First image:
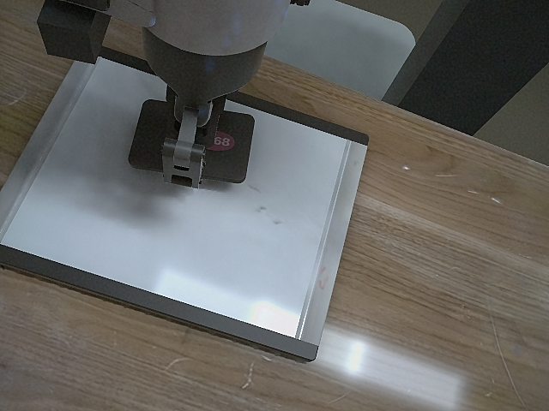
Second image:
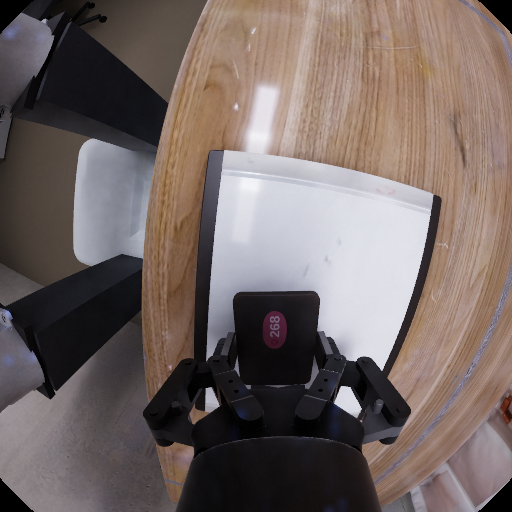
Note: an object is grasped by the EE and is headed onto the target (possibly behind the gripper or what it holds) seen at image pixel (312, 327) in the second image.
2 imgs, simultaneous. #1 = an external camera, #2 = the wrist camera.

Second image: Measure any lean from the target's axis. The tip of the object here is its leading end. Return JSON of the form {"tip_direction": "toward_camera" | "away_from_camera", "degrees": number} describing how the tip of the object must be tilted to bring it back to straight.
{"tip_direction": "away_from_camera", "degrees": 4}
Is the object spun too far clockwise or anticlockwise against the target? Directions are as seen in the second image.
anticlockwise
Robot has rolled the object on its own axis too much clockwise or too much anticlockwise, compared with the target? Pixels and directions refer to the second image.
anticlockwise
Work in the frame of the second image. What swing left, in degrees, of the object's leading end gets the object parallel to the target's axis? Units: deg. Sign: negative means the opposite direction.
1
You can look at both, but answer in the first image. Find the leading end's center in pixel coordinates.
[193, 142]
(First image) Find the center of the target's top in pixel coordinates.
[190, 186]
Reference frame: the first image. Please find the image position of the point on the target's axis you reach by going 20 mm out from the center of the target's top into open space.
[190, 176]
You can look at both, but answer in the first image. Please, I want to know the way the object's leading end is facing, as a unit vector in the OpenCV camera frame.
[-0.09, 0.39, 0.92]
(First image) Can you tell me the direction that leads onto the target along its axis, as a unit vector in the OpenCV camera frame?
[-0.15, 0.37, 0.92]
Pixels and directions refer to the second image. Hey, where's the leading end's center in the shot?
[276, 342]
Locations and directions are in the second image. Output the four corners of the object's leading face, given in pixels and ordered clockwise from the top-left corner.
[232, 290], [319, 289], [309, 379], [241, 380]
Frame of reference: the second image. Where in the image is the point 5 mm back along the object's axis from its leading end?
[276, 346]
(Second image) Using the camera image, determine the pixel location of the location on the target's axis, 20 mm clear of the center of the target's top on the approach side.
[316, 339]
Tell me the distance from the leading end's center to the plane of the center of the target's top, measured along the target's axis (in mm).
16
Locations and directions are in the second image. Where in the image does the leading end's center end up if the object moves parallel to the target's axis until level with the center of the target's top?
[275, 332]
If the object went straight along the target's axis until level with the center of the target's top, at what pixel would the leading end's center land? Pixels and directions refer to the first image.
[193, 151]
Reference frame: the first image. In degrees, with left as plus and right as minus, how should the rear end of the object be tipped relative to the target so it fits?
-4°
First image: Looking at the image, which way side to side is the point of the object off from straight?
Right
